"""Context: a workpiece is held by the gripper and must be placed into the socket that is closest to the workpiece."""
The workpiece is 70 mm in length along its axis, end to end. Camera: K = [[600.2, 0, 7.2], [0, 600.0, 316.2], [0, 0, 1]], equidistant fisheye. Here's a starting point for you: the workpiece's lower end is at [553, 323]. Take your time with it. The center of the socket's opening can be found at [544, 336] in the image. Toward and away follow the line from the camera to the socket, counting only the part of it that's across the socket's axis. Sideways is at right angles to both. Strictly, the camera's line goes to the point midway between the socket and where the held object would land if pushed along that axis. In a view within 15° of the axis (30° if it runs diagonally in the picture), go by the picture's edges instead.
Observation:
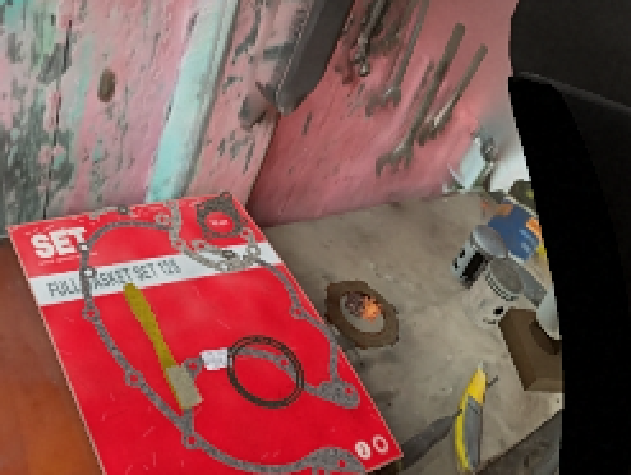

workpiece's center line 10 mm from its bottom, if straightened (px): [557, 318]
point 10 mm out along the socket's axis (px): [549, 331]
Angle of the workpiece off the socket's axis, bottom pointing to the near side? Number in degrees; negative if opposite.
-3
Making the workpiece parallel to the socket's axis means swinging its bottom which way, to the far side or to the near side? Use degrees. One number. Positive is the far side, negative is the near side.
-3
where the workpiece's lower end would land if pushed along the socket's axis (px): [542, 335]
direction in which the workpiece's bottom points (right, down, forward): [0.09, 0.70, 0.71]
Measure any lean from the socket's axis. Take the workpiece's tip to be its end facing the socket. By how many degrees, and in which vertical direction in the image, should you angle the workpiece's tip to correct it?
9° up
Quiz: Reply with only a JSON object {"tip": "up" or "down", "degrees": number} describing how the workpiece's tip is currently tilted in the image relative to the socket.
{"tip": "down", "degrees": 9}
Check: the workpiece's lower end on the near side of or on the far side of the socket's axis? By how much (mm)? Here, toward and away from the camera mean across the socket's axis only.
Unclear from this view: somewhere between 19.0 mm to the near side and 9.0 mm to the far side. A closer look or another angle would help.
